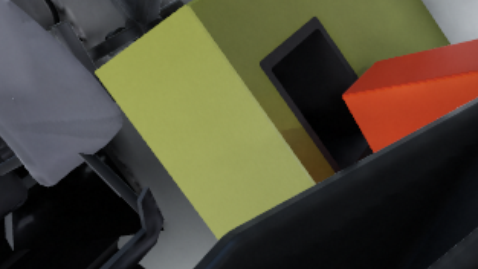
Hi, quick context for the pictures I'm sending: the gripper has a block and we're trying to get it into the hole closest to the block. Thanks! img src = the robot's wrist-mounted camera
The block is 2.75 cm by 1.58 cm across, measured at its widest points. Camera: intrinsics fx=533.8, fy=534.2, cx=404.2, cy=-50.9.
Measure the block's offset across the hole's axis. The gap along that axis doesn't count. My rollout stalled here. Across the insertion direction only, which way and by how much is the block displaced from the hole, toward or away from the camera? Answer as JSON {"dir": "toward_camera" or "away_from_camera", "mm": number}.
{"dir": "away_from_camera", "mm": 7}

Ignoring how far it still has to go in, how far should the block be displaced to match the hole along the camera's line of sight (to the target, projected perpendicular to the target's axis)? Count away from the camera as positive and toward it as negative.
-7 mm

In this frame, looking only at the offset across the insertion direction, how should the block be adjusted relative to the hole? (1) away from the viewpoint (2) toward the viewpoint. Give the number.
2

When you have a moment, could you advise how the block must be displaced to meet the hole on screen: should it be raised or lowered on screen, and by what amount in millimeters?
Raised, 11 mm

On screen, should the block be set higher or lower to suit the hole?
higher

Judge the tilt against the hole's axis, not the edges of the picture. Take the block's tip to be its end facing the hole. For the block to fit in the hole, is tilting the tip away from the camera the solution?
No

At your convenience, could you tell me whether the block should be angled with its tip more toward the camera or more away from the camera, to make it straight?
Toward

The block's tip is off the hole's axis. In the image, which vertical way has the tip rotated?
Up

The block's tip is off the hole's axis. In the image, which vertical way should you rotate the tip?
Down
